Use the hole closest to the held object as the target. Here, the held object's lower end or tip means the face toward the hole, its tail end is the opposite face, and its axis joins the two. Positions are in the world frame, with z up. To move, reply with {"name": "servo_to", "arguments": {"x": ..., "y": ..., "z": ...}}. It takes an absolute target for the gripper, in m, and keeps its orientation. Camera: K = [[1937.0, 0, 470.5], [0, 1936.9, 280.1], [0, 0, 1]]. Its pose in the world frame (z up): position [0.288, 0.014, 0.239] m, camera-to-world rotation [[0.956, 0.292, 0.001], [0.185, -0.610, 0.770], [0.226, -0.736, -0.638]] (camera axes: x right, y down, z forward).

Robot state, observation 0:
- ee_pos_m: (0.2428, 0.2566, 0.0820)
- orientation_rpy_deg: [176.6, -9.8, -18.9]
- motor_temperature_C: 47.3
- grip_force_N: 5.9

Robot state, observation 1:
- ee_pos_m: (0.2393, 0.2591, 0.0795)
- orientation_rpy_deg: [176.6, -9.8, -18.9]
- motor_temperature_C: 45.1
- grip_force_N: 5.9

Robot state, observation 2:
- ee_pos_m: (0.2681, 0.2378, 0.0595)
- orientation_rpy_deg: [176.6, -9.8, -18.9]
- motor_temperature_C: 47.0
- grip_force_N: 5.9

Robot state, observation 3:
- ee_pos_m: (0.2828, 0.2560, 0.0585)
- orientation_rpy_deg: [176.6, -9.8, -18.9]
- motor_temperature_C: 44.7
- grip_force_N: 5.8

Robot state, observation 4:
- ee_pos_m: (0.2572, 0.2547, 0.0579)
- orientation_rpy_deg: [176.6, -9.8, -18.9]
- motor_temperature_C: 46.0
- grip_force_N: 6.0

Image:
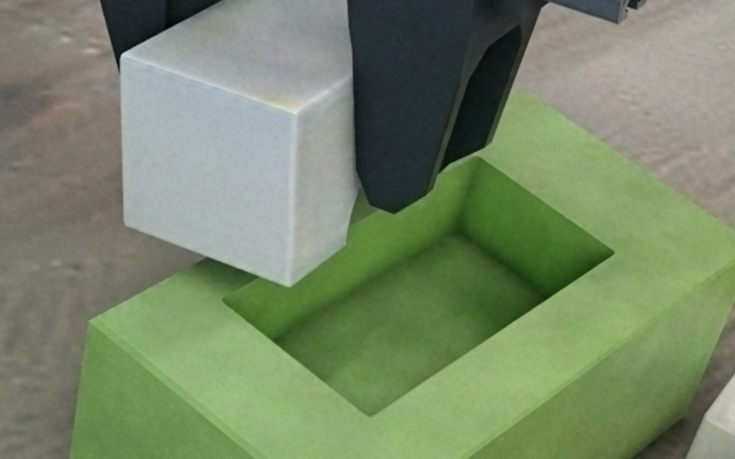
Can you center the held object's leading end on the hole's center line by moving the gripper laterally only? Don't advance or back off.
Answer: {"name": "servo_to", "arguments": {"x": 0.2785, "y": 0.2471, "z": 0.0579}}

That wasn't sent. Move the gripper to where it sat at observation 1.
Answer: {"name": "servo_to", "arguments": {"x": 0.2393, "y": 0.2591, "z": 0.0795}}
